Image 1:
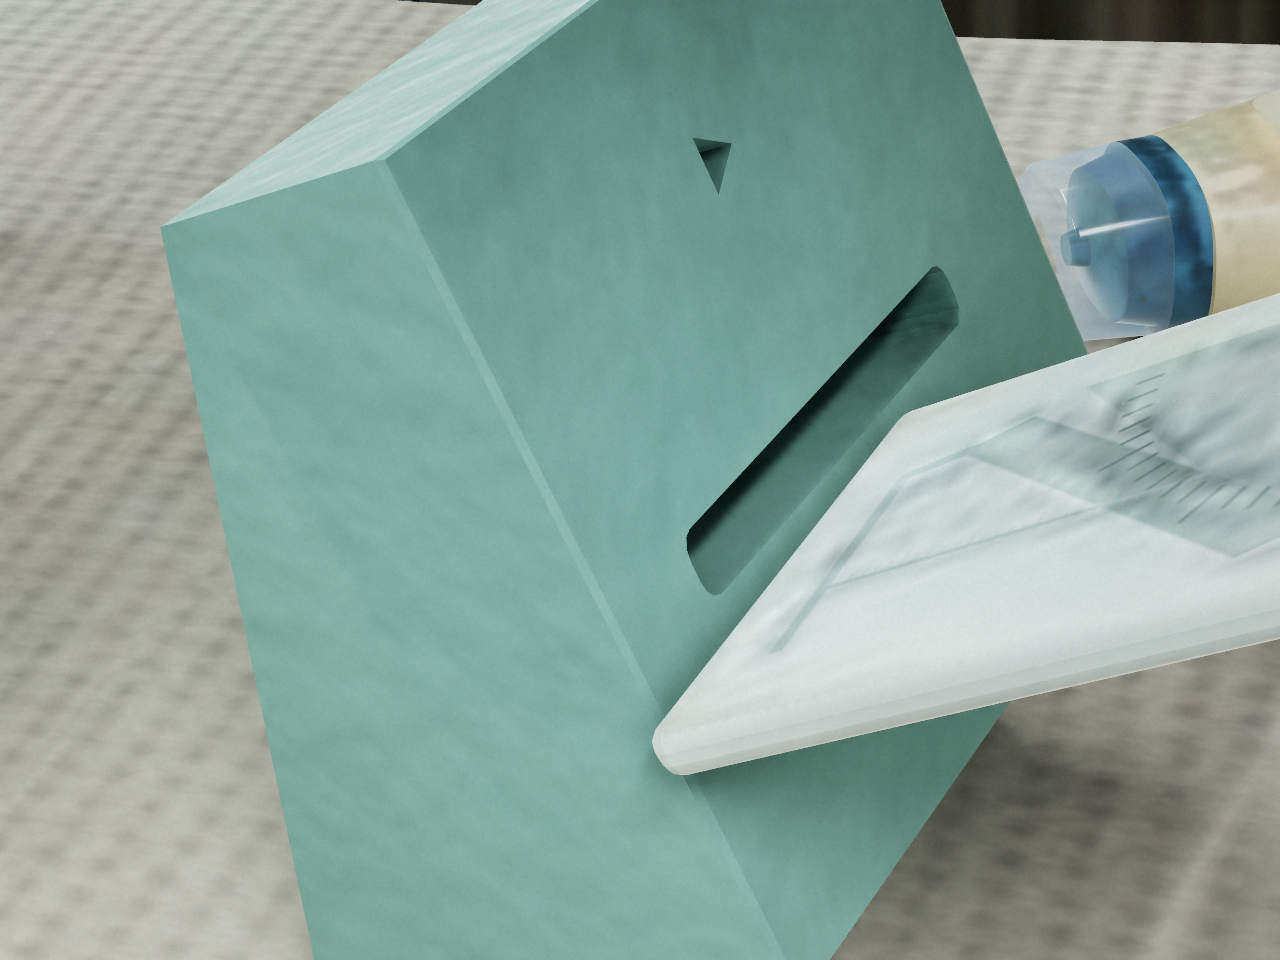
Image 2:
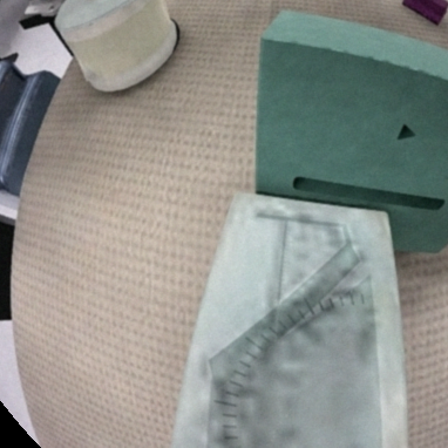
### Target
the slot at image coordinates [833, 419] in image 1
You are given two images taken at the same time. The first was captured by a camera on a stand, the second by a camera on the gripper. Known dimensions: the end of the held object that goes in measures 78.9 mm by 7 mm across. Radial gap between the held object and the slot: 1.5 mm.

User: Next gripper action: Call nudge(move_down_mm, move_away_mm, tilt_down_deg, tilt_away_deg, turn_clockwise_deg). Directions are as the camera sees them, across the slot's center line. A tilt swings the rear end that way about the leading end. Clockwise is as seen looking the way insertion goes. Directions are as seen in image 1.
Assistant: nudge(-21.3, 22.9, 5, 3, 2)

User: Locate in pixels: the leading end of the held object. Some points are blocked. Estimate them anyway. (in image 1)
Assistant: (790, 584)

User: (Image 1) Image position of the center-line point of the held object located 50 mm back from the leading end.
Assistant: (1100, 499)

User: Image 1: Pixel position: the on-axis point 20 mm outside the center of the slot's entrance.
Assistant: (952, 396)

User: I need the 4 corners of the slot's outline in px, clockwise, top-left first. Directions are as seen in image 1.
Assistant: (939, 259), (964, 317), (711, 604), (679, 539)

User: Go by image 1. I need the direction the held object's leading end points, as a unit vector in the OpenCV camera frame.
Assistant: [-0.71, 0.23, 0.67]

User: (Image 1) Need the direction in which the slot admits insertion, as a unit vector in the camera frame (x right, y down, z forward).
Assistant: [-0.77, 0.14, 0.63]

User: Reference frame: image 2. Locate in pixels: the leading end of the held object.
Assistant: (312, 204)

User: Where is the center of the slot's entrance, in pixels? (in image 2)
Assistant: (374, 195)

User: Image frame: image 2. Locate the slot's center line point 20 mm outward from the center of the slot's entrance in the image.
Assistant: (376, 229)

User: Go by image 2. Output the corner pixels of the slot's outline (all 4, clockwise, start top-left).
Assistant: (294, 175), (447, 200), (438, 210), (292, 188)

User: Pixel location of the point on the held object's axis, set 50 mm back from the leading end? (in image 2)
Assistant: (303, 297)

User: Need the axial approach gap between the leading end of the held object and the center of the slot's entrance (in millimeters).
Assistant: 4.4 mm

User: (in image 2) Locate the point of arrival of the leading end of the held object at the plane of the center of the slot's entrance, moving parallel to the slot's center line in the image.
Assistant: (312, 197)

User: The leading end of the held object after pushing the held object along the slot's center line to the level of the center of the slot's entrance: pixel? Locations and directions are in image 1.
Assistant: (764, 588)

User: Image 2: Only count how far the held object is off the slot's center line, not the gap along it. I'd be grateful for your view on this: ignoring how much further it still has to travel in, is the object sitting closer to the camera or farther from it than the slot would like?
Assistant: farther

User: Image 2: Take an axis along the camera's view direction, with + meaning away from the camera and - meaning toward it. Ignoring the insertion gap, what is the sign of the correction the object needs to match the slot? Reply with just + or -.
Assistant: -
